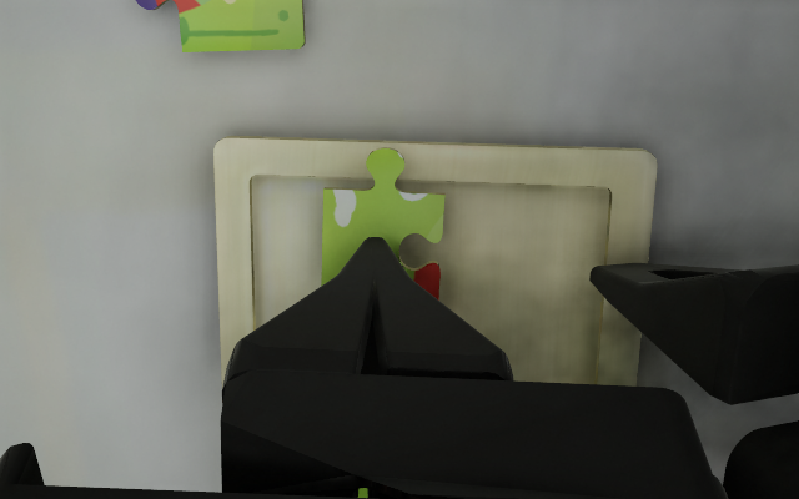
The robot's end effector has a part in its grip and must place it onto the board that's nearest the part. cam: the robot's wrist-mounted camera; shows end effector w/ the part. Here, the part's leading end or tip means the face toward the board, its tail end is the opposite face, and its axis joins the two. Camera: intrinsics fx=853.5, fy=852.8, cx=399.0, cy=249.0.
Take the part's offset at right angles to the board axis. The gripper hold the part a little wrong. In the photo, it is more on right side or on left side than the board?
Left side
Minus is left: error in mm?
-14 mm
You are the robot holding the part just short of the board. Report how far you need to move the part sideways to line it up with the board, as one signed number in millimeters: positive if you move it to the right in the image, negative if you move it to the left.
+14 mm
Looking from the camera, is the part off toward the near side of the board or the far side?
Near side
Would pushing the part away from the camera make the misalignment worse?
No
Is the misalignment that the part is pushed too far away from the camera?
No
